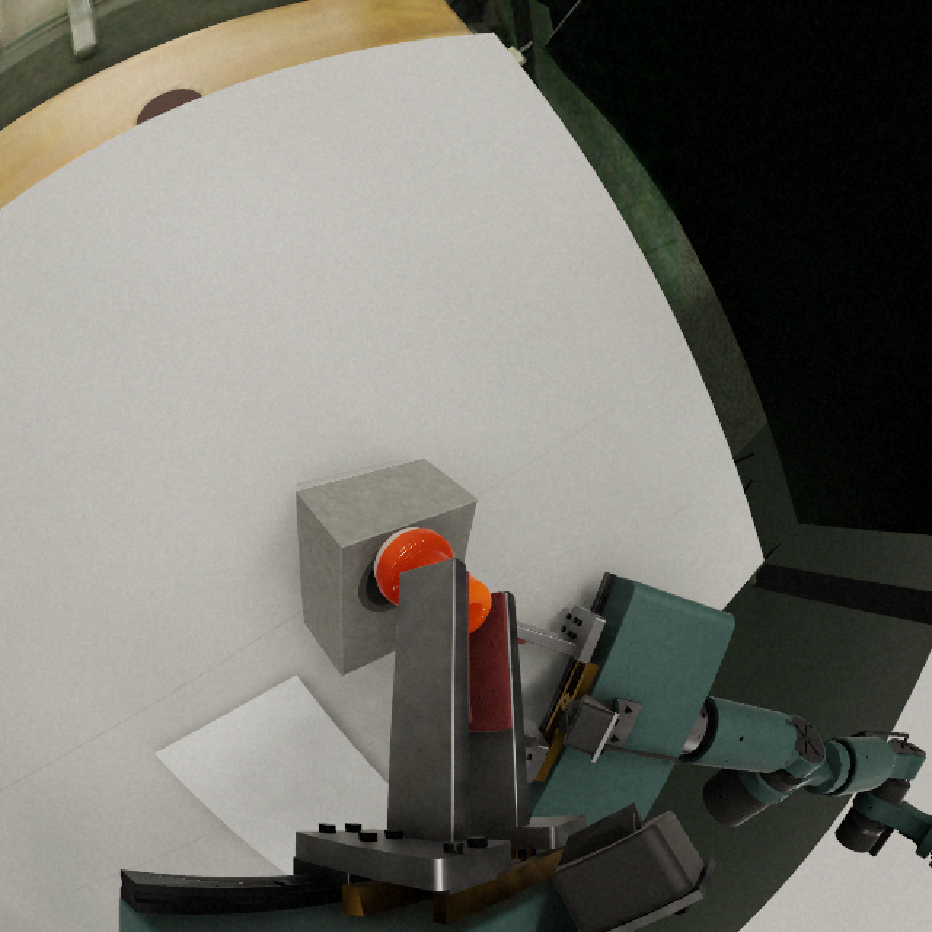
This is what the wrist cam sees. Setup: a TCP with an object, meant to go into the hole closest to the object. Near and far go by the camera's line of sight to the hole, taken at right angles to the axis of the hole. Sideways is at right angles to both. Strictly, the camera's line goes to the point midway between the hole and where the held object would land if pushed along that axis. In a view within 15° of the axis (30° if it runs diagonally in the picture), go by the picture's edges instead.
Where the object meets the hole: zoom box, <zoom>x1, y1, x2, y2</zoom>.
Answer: <zoom>320, 470, 530, 680</zoom>
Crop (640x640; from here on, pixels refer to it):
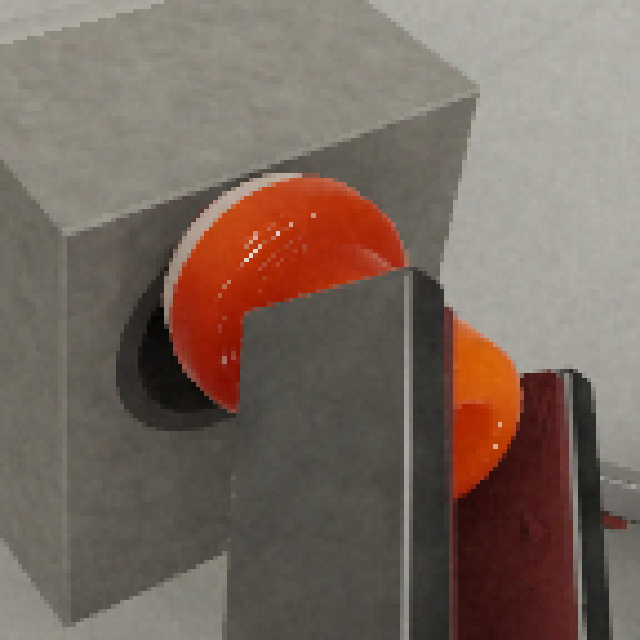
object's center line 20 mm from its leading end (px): [360, 359]
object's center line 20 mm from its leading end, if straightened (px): [368, 382]
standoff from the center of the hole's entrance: 3.6 mm
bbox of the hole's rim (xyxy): [137, 221, 335, 412]
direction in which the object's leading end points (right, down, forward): [-0.62, -0.31, 0.72]
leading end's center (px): [250, 265]
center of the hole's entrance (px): [240, 319]

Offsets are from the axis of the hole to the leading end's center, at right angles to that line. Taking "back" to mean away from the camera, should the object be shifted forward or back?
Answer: back

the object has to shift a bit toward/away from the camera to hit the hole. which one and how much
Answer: away, 11.0 mm
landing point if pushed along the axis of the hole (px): [231, 245]

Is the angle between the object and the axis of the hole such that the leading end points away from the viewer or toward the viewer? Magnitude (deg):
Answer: 11° away
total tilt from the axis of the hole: 11°
